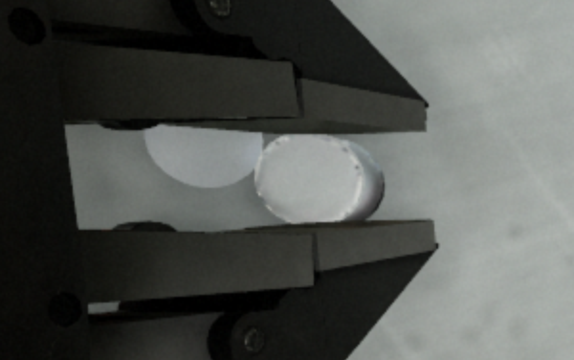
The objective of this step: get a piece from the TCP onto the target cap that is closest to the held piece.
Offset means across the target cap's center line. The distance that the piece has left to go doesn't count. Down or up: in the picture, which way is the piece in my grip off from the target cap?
up
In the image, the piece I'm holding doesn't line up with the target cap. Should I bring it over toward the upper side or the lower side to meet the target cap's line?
lower
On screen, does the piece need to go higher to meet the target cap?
No
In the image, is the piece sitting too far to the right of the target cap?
No
